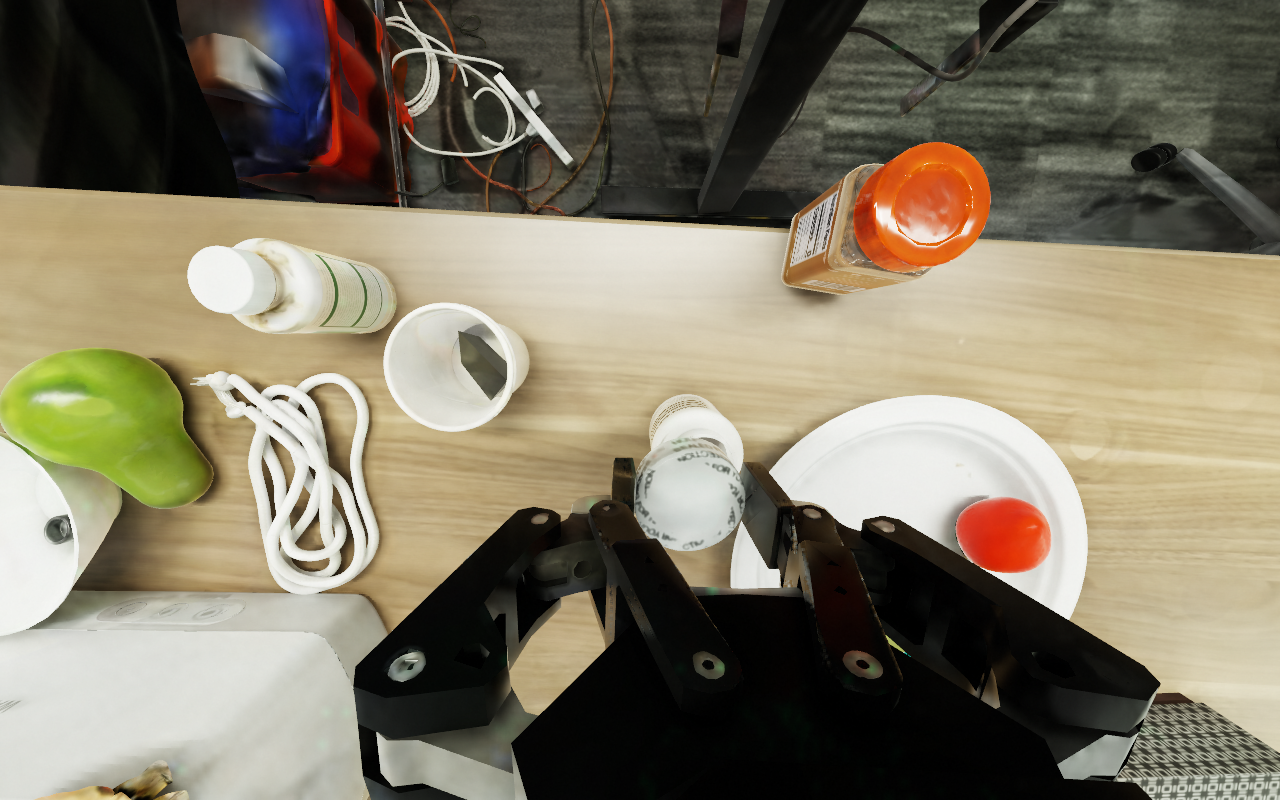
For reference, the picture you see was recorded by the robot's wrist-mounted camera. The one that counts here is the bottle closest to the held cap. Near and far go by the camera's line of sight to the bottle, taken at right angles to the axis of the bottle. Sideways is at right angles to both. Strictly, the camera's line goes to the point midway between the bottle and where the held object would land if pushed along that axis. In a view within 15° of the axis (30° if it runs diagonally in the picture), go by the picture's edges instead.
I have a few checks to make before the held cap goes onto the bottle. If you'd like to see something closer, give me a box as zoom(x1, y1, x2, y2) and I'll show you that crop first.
zoom(580, 360, 820, 600)
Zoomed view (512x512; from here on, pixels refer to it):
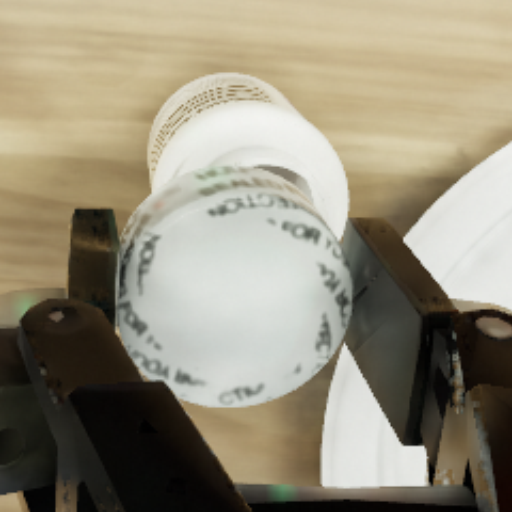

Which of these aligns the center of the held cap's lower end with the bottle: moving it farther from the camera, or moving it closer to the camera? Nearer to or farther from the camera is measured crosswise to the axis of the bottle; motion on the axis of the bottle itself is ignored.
Farther

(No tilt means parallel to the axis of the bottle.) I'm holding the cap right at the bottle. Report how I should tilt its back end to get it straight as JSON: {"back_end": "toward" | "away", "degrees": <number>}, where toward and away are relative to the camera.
{"back_end": "toward", "degrees": 8}

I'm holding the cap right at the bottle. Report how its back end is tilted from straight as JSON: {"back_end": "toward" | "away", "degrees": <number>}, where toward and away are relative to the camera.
{"back_end": "away", "degrees": 8}

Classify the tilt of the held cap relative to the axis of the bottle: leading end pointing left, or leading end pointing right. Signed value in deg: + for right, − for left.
-1

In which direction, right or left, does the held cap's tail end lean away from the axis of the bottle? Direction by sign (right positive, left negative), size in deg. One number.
+1
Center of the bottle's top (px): (262, 229)
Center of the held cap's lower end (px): (222, 262)
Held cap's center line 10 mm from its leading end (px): (231, 288)
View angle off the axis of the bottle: 19 deg
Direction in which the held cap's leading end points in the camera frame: [-0.07, -0.27, 0.96]
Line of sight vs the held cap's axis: 28 deg
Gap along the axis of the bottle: 31 mm
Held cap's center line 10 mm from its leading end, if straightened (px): (227, 281)
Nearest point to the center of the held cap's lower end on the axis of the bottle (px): (286, 280)
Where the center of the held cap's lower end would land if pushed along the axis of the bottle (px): (208, 214)
